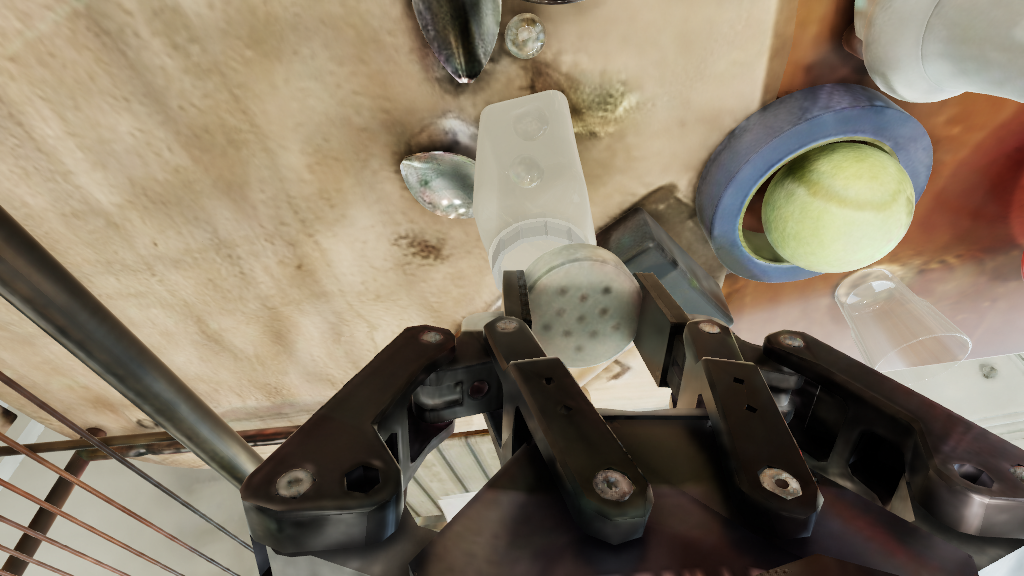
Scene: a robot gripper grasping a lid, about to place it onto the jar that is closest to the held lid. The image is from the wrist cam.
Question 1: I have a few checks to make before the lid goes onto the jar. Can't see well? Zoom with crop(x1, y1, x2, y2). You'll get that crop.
crop(500, 180, 740, 420)
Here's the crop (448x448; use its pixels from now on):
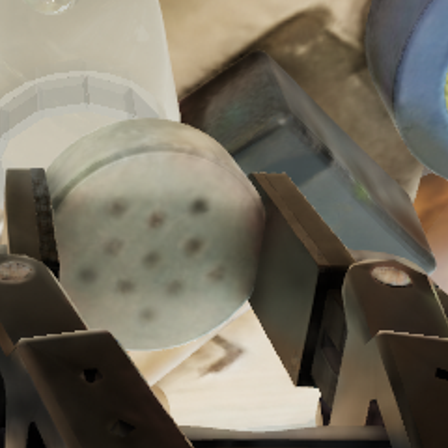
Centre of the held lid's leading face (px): [137, 217]
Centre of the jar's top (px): [77, 174]
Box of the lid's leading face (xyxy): [28, 116, 245, 311]
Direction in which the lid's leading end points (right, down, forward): [-0.06, -0.40, 0.92]
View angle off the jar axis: 43°
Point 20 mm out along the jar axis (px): [84, 251]
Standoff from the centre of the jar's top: 10 mm
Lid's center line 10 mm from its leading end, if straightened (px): [143, 257]
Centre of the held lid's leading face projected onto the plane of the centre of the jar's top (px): [131, 181]
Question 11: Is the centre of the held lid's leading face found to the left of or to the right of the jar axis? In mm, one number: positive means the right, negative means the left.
+10
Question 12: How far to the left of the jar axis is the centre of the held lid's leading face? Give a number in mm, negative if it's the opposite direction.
-10
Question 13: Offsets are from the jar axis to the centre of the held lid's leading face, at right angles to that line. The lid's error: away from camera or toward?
Away from the camera.
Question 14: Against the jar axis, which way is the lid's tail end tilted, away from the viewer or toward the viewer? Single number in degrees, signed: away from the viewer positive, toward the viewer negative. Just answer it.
-21
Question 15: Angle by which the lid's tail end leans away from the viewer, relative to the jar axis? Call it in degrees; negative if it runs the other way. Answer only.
-21
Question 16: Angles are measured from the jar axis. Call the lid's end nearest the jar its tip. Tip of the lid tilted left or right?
Left
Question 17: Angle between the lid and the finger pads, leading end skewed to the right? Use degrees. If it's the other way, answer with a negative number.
0
